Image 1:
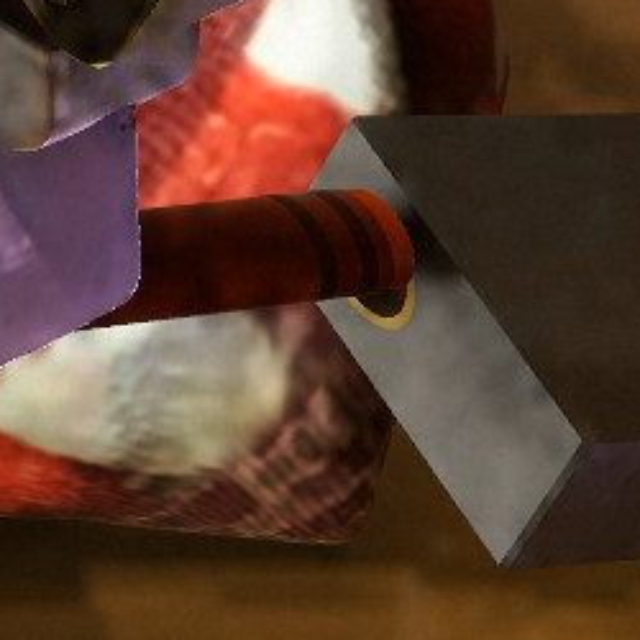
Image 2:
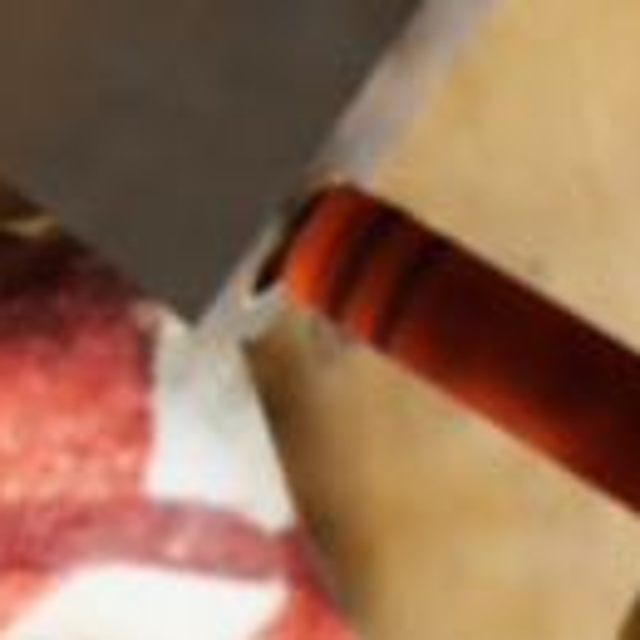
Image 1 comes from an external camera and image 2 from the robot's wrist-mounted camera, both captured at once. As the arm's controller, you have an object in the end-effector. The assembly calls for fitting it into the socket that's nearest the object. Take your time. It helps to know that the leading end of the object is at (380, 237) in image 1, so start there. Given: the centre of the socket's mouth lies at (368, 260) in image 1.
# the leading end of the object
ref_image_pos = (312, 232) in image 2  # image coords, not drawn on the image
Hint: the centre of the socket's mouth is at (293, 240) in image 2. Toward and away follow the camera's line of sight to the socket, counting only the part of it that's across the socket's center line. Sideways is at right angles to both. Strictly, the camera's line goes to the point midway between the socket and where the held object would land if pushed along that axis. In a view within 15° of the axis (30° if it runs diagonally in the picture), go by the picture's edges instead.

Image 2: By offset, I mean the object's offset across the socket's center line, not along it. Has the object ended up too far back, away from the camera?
No
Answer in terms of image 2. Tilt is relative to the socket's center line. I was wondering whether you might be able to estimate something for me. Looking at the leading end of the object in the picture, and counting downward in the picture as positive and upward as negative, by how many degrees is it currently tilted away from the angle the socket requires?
+5°
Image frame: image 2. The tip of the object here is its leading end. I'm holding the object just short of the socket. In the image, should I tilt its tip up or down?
Up
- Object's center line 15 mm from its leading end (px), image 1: (263, 251)
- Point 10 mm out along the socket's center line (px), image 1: (286, 262)
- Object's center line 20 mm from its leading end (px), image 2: (492, 342)
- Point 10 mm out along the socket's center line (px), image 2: (374, 301)
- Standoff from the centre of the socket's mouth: 2.9 mm
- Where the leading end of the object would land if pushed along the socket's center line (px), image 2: (289, 214)
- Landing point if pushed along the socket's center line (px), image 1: (404, 237)
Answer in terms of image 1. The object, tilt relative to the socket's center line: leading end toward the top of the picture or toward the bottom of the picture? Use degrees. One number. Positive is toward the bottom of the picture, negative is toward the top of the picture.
-3
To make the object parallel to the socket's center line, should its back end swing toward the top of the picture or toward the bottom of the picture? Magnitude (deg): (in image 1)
3 degrees up
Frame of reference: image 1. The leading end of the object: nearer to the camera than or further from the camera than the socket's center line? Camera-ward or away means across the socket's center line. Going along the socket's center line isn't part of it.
Nearer
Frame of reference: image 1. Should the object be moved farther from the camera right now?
Yes
